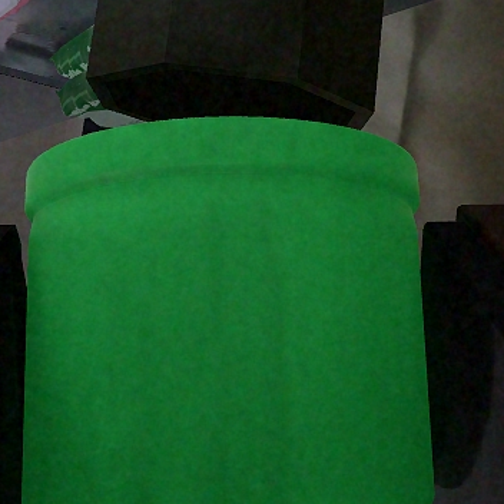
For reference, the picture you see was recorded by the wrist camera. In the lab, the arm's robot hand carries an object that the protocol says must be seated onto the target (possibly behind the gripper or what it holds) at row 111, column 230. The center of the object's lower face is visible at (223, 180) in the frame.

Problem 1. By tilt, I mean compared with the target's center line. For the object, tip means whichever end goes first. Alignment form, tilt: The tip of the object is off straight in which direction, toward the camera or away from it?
The tip is off straight by 7° away from the camera.
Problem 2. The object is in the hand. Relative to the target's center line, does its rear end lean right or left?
right
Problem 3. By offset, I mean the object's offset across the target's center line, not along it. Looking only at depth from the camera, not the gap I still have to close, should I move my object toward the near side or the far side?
Toward the far side.
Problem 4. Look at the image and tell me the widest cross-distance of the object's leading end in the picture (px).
389 px
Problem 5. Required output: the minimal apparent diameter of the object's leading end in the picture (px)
107 px
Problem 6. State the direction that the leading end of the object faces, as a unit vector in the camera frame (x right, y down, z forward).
[-0.03, -0.96, 0.29]
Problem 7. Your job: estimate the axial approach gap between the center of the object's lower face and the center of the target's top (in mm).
6.6 mm
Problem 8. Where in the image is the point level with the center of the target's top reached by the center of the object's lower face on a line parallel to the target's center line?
(233, 101)
